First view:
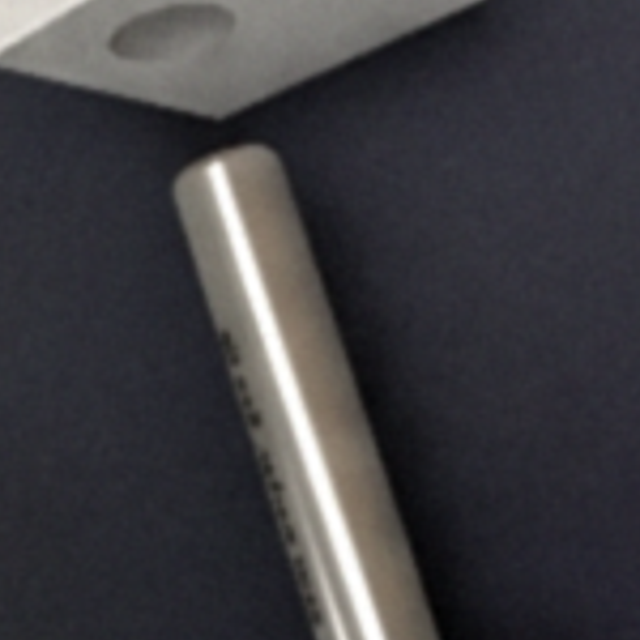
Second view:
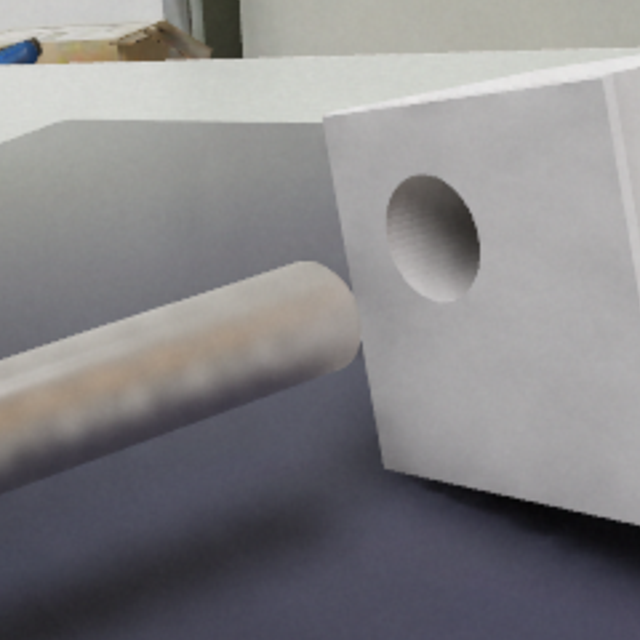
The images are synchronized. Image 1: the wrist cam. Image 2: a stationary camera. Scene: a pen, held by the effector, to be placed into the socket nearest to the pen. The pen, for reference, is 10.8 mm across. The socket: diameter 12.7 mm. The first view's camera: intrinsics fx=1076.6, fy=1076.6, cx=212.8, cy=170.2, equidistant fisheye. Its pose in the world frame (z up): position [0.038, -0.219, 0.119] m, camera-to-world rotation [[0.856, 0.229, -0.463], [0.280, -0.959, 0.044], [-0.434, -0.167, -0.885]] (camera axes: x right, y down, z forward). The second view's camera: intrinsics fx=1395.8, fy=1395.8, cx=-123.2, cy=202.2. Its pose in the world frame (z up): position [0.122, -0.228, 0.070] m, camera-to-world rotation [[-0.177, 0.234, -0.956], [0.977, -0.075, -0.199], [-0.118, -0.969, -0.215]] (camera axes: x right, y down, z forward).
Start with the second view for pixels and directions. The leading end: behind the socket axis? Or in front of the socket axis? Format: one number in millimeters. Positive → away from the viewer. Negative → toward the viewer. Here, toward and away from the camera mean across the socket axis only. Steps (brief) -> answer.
The second view: leading end at x=326, y=312, socket at x=431, y=238
The first view: leading end at x=223, y=165, socket at x=172, y=33
Let g be the gap along the axis, d the offset away from the second view's camera, and s the offset downward in the second view
s ≈ 4.5 mm
In the second view it looks 10.9 mm out along the axis: 0.76 g + 0.64 d - 0.01 s = 10.9
In the first view it looks 2.0 mm across the axis (right is positive): -0.71 d + 0.71 s = 2.0
Solving: g = 13.0 mm, d = 1.7 mm
Final answer: 1.7
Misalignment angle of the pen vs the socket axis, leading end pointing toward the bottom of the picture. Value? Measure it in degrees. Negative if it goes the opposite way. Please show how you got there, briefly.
Leading end at x=326, y=312
30 mm back along its center line: x=64, y=404
If it were straight, that would be at x=48, y=384
The difference has a component of 22.4 px toward the bottom of the picture
At about 11.55 px/mm, that's 22.4 / 11.55 = 1.9 mm
Its back end leans asin(1.9 / 30) = 4° that way, so its leading end points toward the top of the picture
Final answer: -4
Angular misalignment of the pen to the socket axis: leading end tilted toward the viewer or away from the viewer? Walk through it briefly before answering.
If it were straight, the pen would be seen about 54° from end-on
It's seen about 51° from end-on
Its back end leans 54 - 51 = 3° toward the viewer, so its leading end points away from the viewer
Final answer: away
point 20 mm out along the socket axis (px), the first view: x=215, y=228
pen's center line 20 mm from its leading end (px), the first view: x=287, y=360
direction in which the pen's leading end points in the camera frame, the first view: [-0.30, -0.91, 0.28]
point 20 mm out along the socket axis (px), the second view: x=260, y=280
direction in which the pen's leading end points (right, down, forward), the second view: [0.89, -0.23, 0.40]
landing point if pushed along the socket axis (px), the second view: x=433, y=284
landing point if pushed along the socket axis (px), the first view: x=196, y=45
